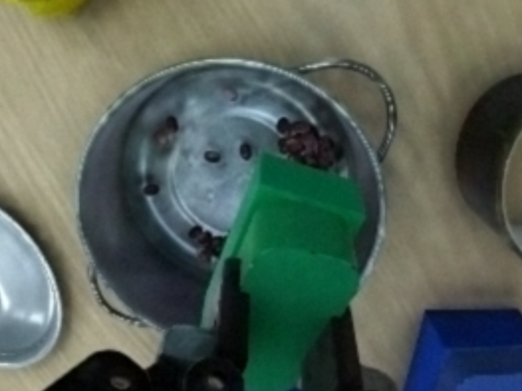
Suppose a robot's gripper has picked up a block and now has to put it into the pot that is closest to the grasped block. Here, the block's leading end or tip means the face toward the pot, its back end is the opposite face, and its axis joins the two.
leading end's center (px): (275, 244)
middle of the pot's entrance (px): (227, 220)
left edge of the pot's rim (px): (79, 207)
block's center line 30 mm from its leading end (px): (275, 310)
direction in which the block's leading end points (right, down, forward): [-0.01, -0.48, 0.87]
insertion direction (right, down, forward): [-0.02, -0.27, 0.96]
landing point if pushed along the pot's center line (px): (274, 218)
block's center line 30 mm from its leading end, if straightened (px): (277, 290)

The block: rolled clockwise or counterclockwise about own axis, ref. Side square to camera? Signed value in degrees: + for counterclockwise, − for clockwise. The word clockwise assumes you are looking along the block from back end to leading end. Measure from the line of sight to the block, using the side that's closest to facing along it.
-20

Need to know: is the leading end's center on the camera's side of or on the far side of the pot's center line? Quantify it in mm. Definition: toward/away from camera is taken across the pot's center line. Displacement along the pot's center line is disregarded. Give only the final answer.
camera's side, 2.4 mm

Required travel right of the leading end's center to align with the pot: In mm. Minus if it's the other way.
-17.4

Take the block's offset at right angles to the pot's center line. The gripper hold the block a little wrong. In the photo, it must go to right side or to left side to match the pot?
Left side

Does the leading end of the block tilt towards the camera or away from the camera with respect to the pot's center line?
towards

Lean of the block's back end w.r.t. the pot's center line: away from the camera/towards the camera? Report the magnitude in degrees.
away, 14 degrees
